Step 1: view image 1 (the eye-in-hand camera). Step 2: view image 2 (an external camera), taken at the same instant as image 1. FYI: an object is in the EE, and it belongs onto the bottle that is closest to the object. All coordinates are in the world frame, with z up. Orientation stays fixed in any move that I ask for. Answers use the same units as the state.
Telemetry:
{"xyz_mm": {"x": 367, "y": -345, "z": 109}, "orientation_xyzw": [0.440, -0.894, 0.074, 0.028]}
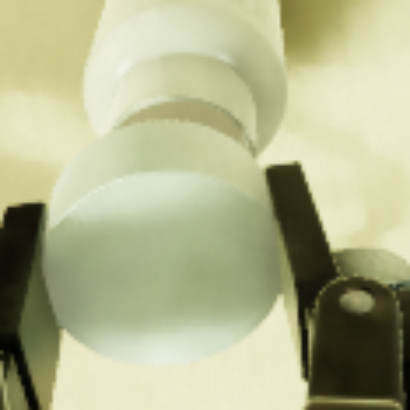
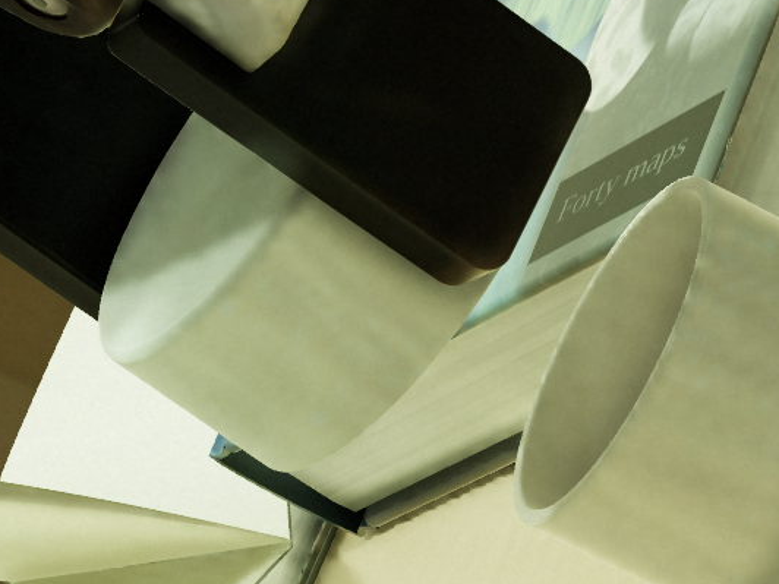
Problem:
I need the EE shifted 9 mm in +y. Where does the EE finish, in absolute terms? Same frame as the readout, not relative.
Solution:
{"x": 367, "y": -336, "z": 109}
